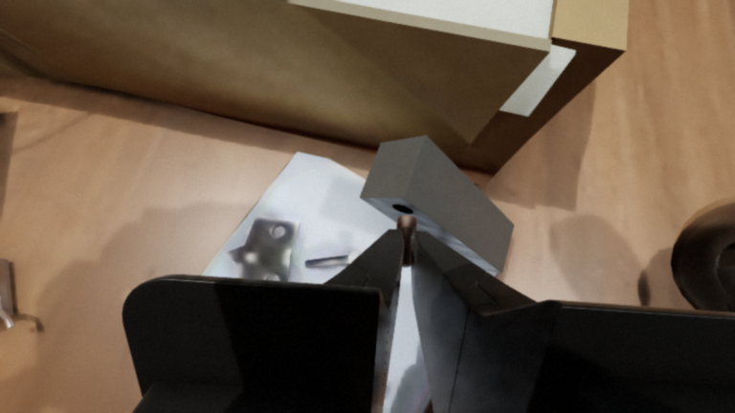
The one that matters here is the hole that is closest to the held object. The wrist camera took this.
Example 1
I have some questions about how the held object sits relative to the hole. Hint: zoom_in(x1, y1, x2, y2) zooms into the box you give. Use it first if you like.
zoom_in(340, 180, 440, 280)
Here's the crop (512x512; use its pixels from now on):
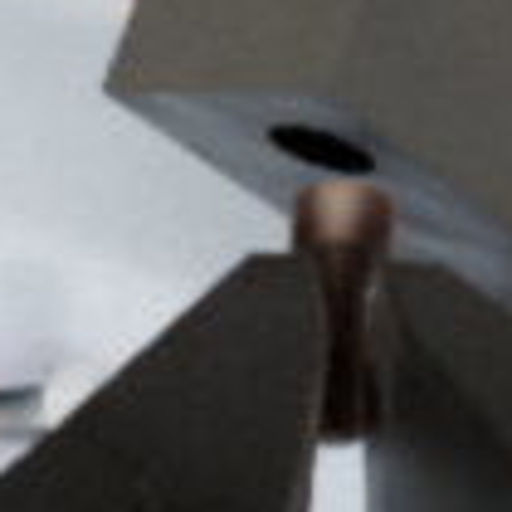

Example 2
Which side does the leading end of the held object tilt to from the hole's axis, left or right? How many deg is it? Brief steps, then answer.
Leading end at [343, 196]
10 mm back along its center line: [335, 342]
If it were straight, that would be at [294, 337]
The difference has a component of 40.1 px right
At about 15.79 px/mm, that's 40.1 / 15.79 = 2.5 mm
Its rear end leans asin(2.5 / 10) = 14° that way, so its leading end points left
Final answer: Left, 14°

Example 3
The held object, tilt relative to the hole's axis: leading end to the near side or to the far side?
Far side

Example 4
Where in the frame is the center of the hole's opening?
[321, 150]

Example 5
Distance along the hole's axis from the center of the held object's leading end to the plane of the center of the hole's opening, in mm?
2.7 mm

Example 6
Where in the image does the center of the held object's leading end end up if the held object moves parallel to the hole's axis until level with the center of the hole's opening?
[355, 160]

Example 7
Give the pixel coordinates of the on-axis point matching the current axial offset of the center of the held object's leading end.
[308, 186]
